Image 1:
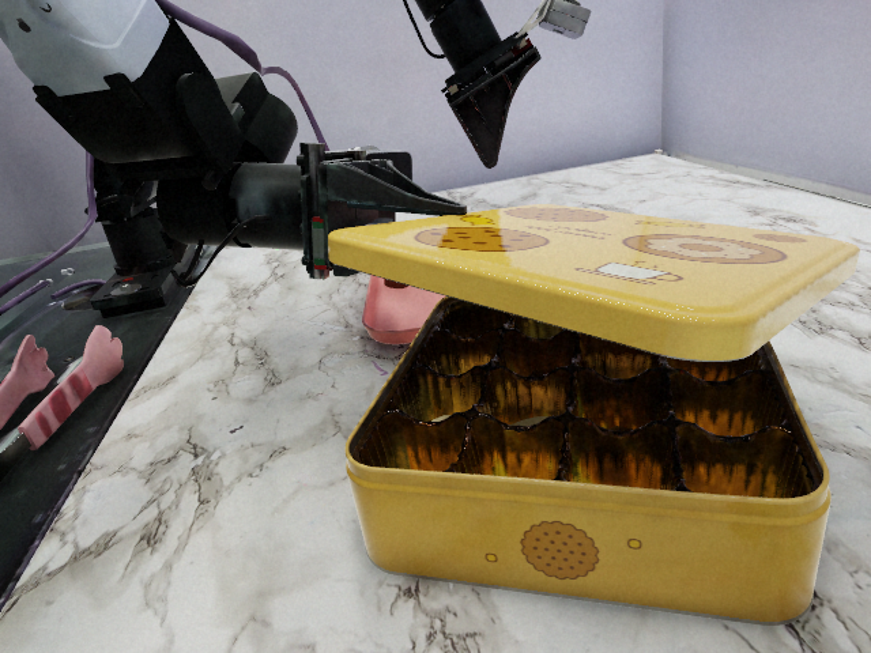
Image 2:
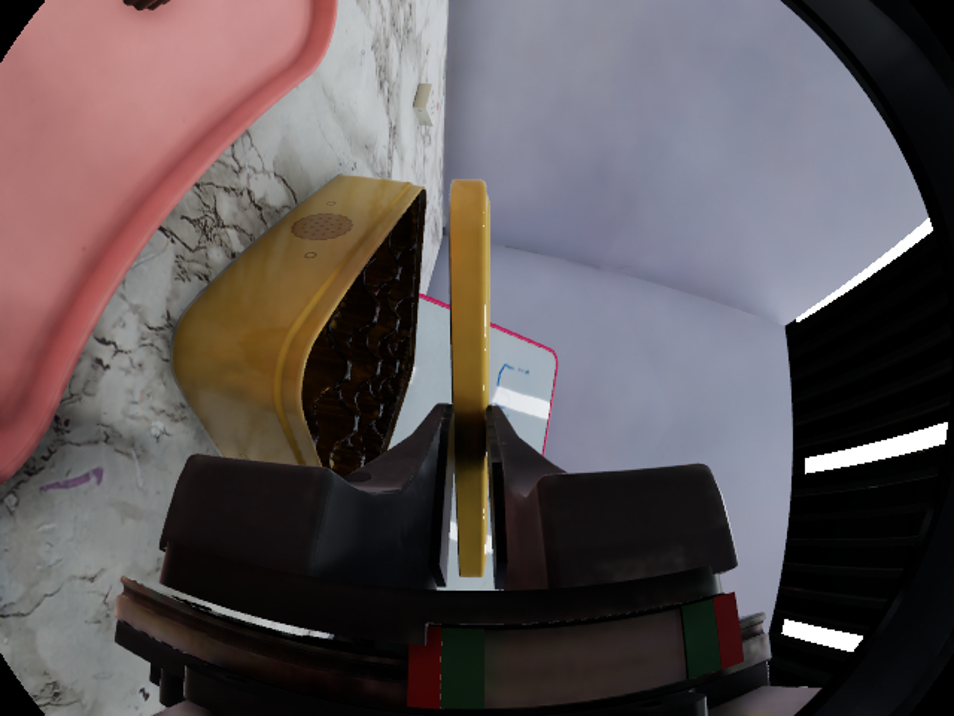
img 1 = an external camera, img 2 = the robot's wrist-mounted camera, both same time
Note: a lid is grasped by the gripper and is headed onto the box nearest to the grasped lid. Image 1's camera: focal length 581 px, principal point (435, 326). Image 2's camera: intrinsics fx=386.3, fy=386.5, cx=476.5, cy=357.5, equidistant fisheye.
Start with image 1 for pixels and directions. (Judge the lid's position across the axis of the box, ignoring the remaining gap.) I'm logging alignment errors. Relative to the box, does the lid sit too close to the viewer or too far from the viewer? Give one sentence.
It sits too far from the viewer.
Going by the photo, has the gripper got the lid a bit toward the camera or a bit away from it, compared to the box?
A bit away from the camera, 11.0 mm.
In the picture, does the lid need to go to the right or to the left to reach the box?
It needs to go to the left.
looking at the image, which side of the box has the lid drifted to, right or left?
right
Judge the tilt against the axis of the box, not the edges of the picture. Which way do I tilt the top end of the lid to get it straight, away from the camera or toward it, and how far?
Toward the camera, 8 degrees
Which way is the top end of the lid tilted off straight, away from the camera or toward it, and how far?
Away from the camera, 8 degrees
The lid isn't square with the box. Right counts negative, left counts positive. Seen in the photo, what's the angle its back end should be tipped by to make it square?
8°
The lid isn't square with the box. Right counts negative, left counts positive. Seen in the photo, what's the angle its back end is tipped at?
-8°
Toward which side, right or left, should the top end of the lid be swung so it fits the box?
left
